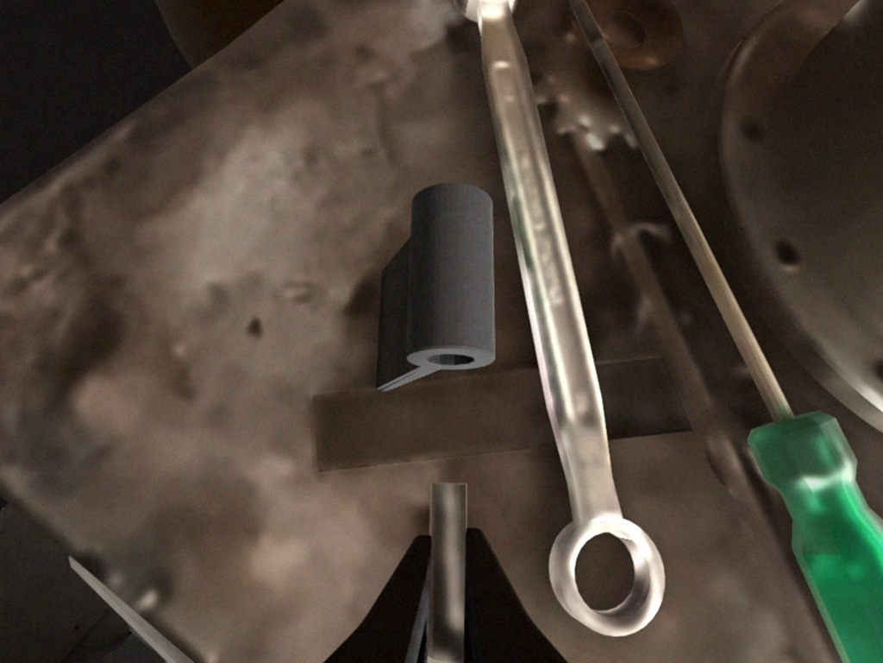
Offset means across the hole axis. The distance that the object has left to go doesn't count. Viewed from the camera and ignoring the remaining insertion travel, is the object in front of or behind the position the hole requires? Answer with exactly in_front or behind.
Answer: in_front
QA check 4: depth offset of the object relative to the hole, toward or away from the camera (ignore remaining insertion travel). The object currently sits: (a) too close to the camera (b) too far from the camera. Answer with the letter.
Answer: a
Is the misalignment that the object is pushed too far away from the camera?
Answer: No
